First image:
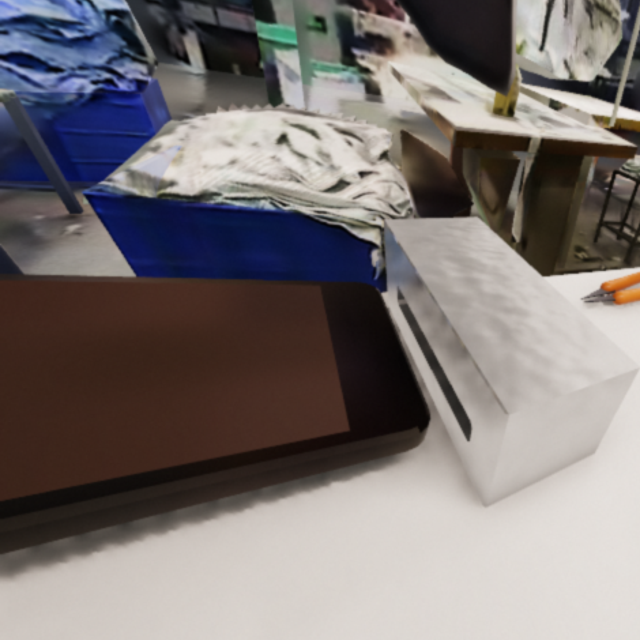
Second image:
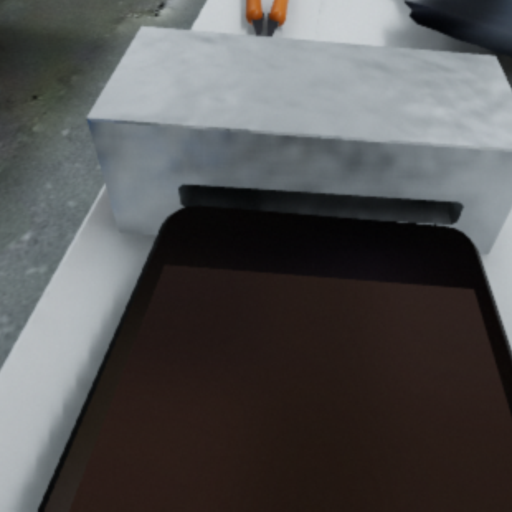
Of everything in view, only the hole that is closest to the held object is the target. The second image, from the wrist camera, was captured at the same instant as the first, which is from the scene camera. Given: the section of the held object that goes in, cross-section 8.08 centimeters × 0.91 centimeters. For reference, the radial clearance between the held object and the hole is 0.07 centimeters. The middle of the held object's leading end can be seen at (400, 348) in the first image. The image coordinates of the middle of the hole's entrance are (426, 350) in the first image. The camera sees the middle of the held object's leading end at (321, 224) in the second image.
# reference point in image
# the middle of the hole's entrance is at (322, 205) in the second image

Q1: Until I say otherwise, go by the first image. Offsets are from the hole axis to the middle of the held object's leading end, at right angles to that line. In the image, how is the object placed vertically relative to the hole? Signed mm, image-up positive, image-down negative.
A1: +2.9 mm
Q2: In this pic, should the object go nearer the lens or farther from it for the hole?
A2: Farther
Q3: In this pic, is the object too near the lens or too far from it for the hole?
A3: Too near
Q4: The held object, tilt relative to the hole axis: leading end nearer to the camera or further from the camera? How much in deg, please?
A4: further, 5°
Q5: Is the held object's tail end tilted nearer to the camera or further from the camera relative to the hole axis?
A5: nearer
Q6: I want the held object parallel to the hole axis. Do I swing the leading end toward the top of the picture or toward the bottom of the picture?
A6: up
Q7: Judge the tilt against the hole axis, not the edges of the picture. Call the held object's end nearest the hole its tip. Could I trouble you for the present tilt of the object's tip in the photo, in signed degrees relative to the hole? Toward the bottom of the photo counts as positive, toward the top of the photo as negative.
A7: +7°
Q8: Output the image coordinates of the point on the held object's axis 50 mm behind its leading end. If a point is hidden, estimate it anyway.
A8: (217, 363)
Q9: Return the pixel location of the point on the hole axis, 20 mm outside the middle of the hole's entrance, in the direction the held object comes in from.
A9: (371, 362)
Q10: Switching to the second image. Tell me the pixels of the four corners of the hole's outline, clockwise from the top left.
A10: (177, 183), (465, 202), (456, 225), (181, 208)
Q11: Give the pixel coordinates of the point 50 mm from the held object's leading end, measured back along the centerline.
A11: (315, 414)
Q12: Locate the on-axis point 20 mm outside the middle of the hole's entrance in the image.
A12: (321, 265)
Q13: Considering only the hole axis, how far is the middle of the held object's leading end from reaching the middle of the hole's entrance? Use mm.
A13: 9.8 mm
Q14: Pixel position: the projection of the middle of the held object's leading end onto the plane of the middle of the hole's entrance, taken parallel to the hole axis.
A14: (322, 197)
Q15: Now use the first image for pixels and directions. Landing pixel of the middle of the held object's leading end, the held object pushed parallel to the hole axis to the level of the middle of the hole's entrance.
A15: (426, 342)
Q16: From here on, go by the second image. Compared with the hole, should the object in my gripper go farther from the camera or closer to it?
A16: It should go farther from the camera.
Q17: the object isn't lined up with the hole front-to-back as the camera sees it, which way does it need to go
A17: back, away from the camera
